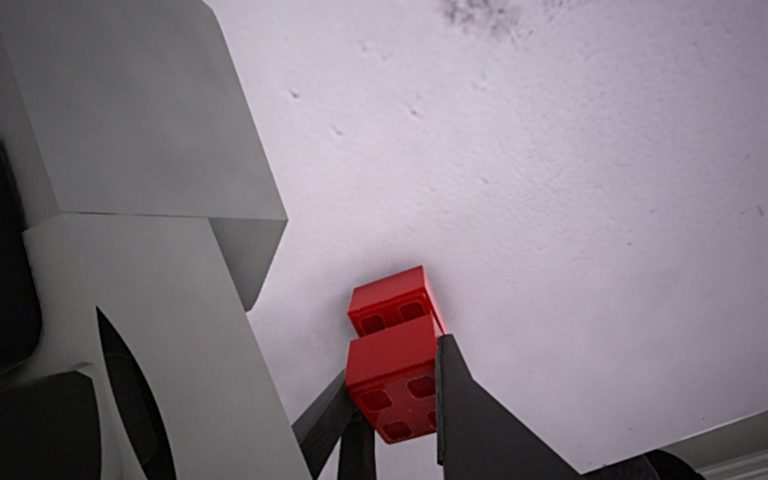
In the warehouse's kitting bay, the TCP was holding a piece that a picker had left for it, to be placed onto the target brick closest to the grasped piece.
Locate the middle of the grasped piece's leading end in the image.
[407, 357]

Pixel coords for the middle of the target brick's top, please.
[400, 336]

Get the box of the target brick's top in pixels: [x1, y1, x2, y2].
[349, 292, 449, 376]

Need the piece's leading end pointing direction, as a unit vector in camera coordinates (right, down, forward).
[0.03, -0.48, 0.88]

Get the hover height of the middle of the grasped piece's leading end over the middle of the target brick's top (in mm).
6.7 mm

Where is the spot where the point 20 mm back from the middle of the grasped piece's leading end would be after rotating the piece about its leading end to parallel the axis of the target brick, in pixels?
[408, 400]

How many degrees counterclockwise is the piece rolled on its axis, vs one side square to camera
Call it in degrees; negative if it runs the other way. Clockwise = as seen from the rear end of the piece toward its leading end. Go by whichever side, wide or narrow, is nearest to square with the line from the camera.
22

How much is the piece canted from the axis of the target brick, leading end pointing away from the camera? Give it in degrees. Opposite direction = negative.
-8

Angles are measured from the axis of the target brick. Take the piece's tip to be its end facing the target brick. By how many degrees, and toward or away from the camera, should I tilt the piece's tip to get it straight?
8 degrees, away from the camera.

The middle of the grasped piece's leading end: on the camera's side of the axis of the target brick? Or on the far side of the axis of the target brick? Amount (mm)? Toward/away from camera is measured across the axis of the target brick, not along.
Far side, 4.0 mm

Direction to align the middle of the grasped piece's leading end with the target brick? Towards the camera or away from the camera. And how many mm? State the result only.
Towards, 4.0 mm

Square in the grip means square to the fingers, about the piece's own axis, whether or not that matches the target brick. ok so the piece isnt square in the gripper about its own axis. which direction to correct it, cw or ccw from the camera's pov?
cw

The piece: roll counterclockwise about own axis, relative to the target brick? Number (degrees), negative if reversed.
3

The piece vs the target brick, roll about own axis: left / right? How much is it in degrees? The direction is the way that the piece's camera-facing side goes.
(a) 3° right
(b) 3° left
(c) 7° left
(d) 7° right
b
